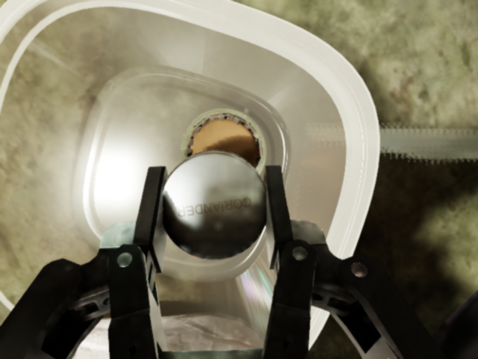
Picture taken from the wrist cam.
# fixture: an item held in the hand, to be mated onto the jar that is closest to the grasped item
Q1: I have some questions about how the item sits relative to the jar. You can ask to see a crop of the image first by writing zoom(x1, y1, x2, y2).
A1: zoom(50, 0, 340, 290)
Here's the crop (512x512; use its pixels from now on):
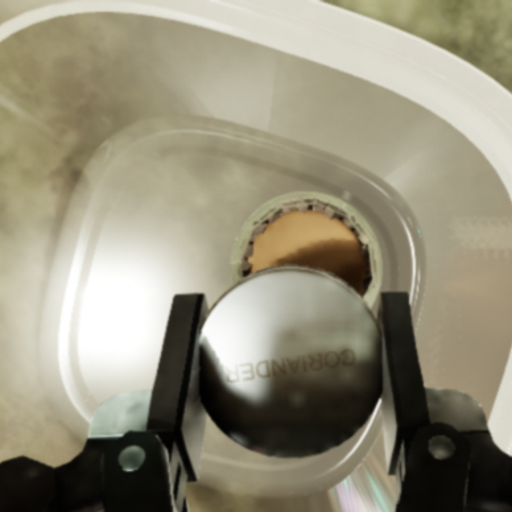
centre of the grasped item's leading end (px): [292, 355]
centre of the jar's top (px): [305, 273]
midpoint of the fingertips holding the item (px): [291, 314]
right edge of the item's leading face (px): [382, 354]
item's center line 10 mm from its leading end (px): [290, 361]
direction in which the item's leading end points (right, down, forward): [-0.03, -0.09, 1.00]

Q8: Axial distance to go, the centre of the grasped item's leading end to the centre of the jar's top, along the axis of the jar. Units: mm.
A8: Hard to tell when looking along the axis: probably 0 to 14 mm. A side view would help.
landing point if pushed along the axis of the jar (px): [292, 351]
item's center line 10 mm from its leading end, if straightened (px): [290, 364]

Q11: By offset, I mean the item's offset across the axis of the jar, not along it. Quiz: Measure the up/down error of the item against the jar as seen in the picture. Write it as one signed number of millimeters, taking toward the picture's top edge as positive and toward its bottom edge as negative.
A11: -19.9 mm

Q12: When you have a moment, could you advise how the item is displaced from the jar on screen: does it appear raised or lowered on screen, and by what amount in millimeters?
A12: Lowered, 19.9 mm

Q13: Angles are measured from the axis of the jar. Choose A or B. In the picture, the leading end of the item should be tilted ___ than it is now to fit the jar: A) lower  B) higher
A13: B
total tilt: 4°
